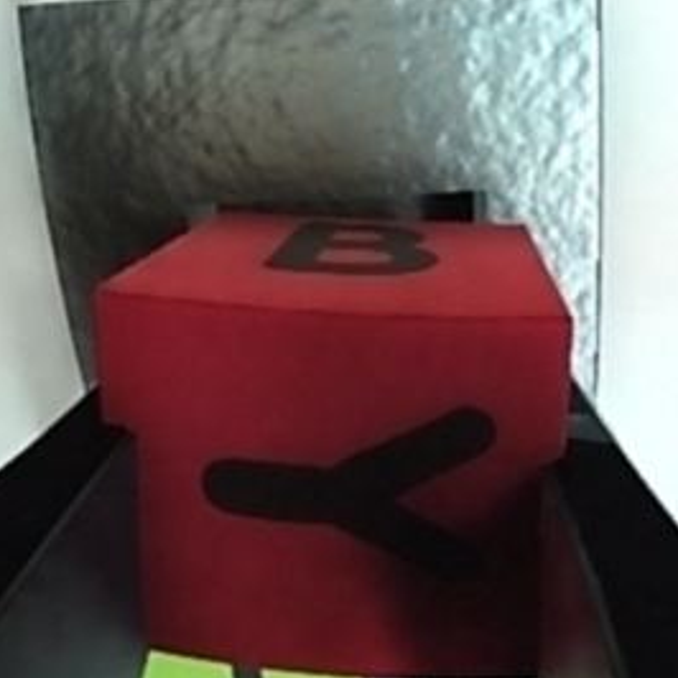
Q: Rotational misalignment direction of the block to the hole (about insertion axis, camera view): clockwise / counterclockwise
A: clockwise

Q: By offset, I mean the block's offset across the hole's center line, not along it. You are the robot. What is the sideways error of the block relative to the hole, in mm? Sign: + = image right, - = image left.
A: +4.1 mm

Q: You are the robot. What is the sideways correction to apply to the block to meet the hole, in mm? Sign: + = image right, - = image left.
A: -4.1 mm

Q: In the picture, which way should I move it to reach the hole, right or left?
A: left

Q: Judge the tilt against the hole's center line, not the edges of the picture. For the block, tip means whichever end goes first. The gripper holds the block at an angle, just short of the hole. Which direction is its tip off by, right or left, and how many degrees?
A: Right, 5 degrees

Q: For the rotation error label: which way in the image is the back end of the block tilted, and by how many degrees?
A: Left, 5°

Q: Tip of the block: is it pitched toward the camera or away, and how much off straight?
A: Away, 10°
